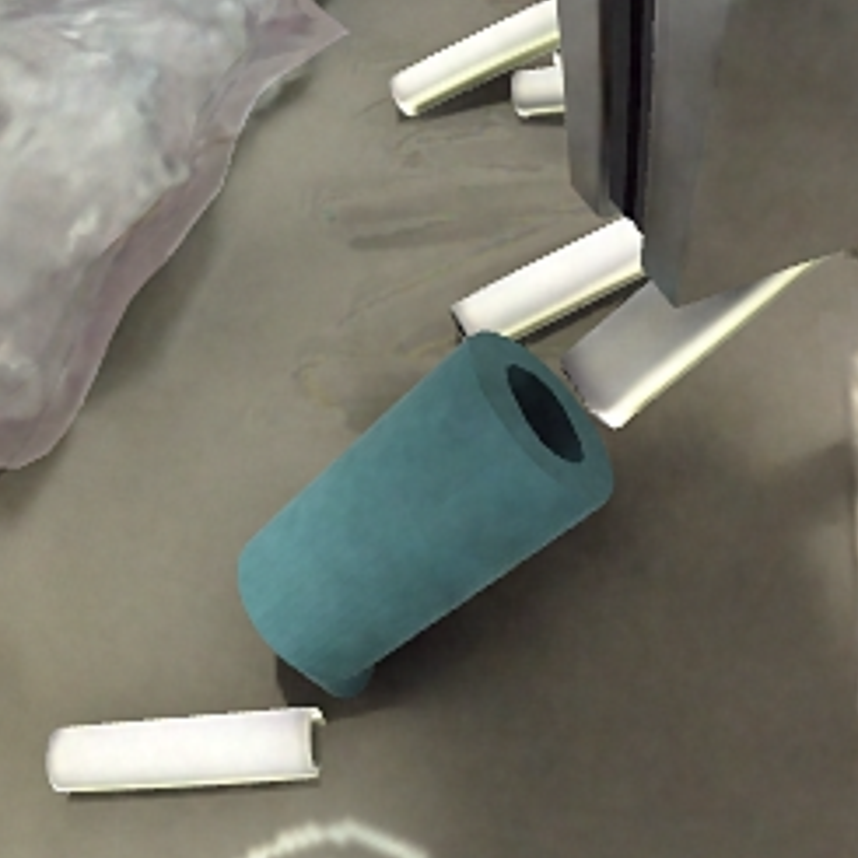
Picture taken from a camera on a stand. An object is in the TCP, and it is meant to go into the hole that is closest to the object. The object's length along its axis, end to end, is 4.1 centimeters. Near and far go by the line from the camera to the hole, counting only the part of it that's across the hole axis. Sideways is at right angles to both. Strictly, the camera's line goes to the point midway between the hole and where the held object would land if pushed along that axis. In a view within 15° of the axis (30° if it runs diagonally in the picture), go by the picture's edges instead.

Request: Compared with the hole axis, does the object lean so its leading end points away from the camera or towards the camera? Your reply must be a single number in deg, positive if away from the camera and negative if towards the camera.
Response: -8
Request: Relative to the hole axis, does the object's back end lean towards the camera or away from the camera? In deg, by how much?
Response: 8 deg away
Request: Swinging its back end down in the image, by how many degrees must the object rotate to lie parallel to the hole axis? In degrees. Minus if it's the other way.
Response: 1
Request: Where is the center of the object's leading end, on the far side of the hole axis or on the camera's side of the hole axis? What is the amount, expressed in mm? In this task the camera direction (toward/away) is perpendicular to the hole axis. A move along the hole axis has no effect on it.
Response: 1.2 mm to the far side
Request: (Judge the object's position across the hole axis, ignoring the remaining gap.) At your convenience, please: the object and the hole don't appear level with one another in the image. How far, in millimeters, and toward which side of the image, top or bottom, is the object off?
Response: Toward the bottom, 0.9 mm
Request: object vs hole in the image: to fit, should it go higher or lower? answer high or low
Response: high
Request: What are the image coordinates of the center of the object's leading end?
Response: (585, 394)
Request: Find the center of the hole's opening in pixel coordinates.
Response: (545, 413)
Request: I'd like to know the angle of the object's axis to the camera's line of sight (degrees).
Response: 80
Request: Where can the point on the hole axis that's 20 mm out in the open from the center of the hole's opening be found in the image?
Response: (724, 268)
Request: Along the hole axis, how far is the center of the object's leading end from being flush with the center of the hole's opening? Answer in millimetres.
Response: 3.5 mm
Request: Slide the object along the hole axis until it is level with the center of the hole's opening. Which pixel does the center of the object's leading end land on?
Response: (555, 418)
